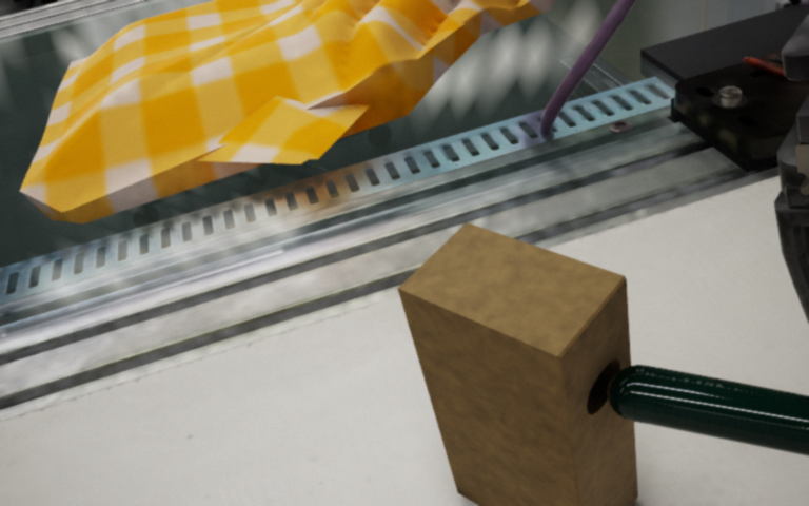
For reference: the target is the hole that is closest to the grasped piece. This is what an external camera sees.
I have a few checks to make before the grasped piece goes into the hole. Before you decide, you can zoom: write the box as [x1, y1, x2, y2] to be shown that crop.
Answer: [499, 196, 809, 506]
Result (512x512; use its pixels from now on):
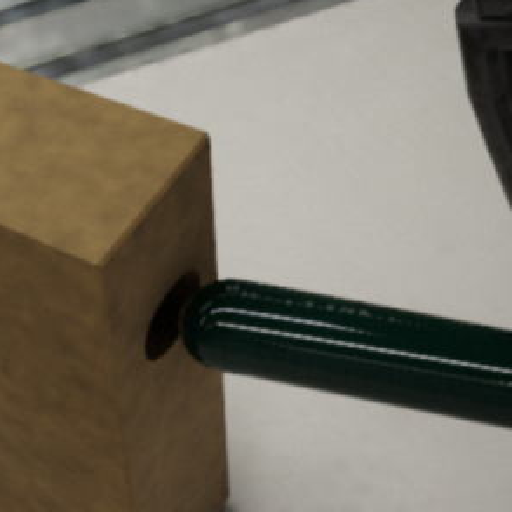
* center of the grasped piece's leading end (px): [185, 315]
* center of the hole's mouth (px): [173, 315]
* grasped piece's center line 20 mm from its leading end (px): [323, 343]
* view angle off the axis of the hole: 69°
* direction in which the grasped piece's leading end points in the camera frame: [-0.78, -0.08, 0.63]
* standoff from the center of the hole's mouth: 1.7 mm
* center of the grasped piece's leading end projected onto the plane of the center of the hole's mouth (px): [175, 311]
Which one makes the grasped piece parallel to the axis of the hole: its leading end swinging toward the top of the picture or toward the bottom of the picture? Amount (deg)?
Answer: 12° up
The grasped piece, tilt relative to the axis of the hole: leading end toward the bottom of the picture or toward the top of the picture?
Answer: down
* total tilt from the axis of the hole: 12°
